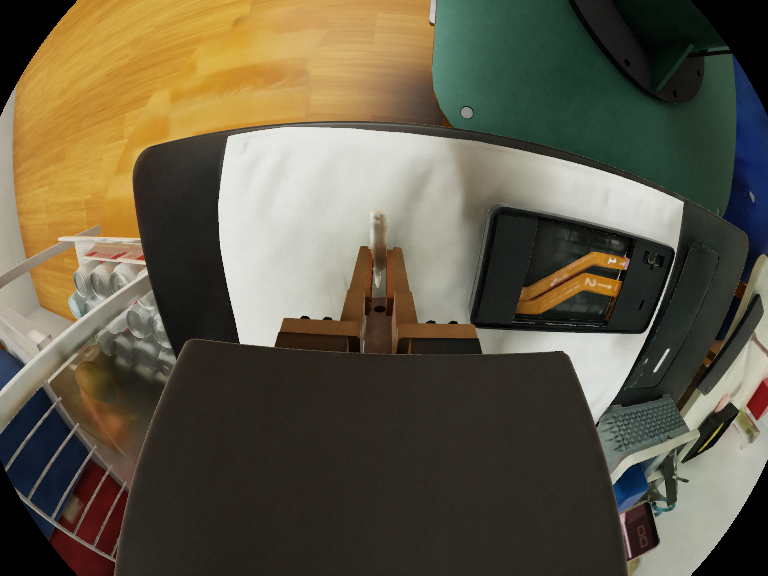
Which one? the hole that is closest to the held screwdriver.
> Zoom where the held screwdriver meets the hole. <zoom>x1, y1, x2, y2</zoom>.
<zoom>320, 230, 420, 330</zoom>
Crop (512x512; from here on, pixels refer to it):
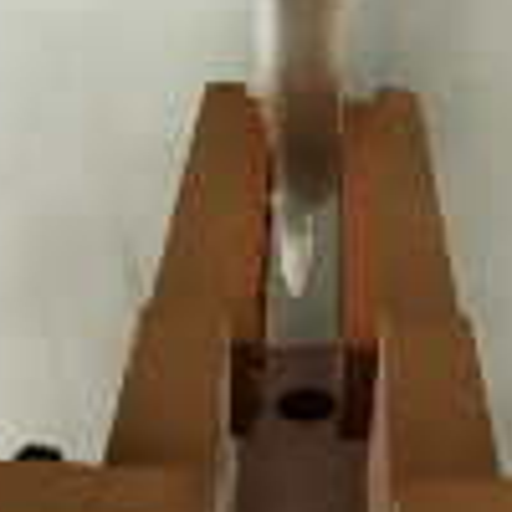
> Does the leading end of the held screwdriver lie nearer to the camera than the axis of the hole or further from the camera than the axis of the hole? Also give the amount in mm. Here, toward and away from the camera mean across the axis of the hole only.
Further, 9.1 mm
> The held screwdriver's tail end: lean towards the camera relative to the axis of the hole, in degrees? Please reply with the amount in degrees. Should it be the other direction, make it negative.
7
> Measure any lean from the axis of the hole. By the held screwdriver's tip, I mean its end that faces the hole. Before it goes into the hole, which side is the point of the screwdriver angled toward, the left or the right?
It's angled toward the left.
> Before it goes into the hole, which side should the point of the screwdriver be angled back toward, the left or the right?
It should be angled back toward the right.
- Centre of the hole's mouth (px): [305, 405]
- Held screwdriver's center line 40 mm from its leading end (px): [299, 49]
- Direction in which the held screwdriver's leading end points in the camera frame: [-0.02, 0.56, 0.83]
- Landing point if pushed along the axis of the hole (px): [304, 342]
